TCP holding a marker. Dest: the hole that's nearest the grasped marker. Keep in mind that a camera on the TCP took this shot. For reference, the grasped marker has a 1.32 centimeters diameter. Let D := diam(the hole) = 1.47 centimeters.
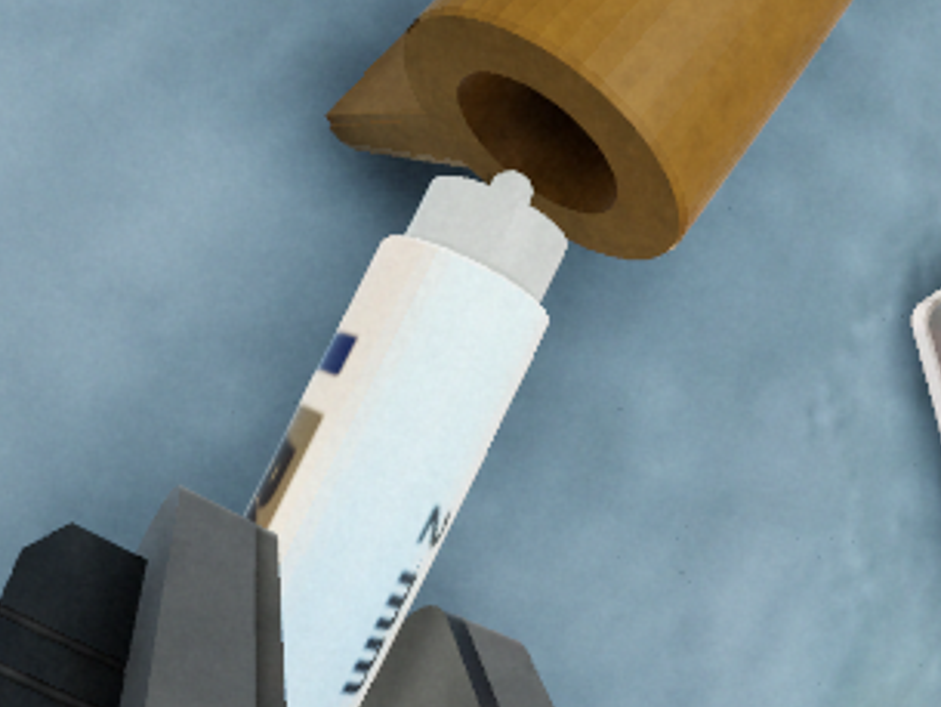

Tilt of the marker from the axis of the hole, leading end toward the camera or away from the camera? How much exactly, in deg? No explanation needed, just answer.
3° toward
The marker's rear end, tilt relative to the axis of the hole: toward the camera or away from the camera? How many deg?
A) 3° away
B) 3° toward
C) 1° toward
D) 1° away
A
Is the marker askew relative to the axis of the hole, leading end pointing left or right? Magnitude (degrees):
13° left
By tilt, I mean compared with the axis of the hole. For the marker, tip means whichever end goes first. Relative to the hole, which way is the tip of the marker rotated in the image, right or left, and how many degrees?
Left, 13 degrees
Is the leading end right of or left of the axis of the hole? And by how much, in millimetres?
1 mm right
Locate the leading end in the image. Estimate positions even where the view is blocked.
(519, 174)
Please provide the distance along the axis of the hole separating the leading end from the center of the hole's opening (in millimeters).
3
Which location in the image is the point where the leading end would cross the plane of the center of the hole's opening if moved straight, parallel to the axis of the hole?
(540, 149)
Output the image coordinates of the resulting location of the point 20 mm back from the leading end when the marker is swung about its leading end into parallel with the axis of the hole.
(345, 382)
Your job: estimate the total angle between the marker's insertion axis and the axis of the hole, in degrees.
13
